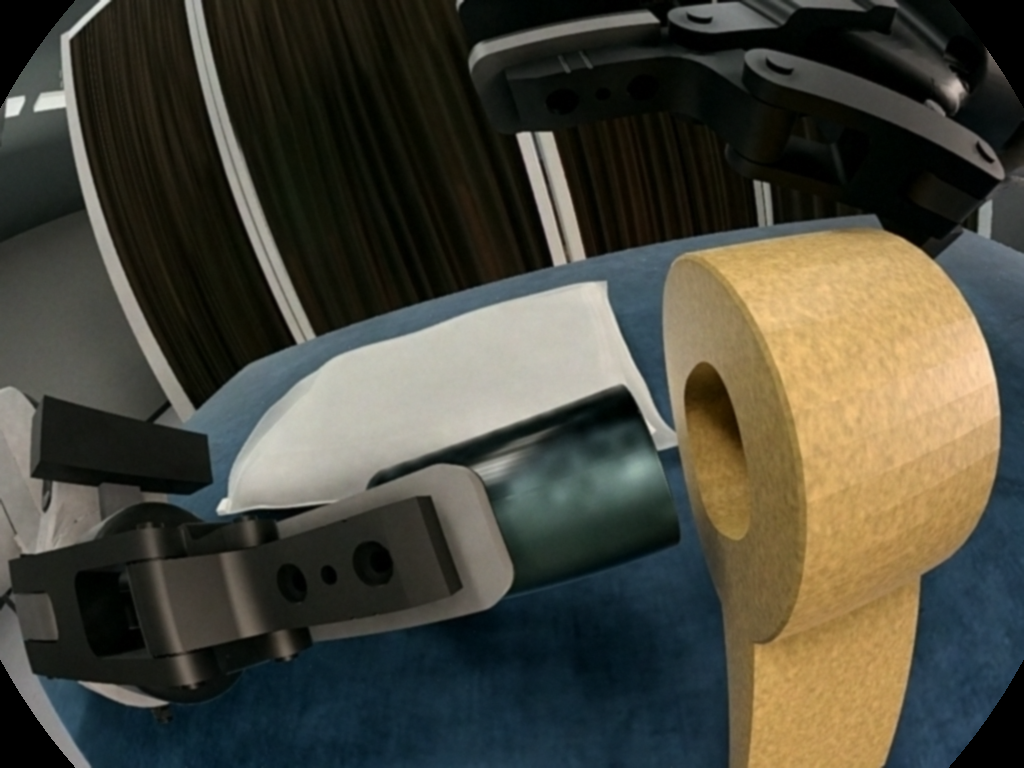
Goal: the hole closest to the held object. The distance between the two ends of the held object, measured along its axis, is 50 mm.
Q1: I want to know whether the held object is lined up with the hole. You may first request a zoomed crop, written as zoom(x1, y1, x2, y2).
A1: zoom(400, 300, 780, 680)
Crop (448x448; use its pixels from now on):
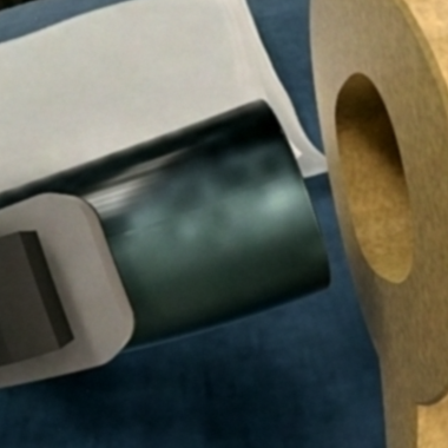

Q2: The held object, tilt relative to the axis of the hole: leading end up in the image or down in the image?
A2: Up

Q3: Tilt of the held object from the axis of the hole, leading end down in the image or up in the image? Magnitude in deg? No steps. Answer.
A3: 9° up

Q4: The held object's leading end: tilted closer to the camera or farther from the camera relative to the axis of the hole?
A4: Farther

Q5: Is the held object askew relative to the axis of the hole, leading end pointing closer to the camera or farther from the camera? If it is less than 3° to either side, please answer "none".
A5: none
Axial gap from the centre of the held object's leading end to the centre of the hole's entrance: 13.3 mm
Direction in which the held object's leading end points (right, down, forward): [0.93, -0.34, -0.13]
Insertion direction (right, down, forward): [0.96, -0.21, -0.20]
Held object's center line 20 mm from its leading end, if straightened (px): (171,217)
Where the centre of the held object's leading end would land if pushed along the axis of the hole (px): (367,176)

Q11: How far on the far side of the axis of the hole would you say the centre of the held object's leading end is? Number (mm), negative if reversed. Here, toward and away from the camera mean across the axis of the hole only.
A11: -0.4
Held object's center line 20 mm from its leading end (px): (175,235)
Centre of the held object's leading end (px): (290,194)
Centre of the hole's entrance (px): (367,179)
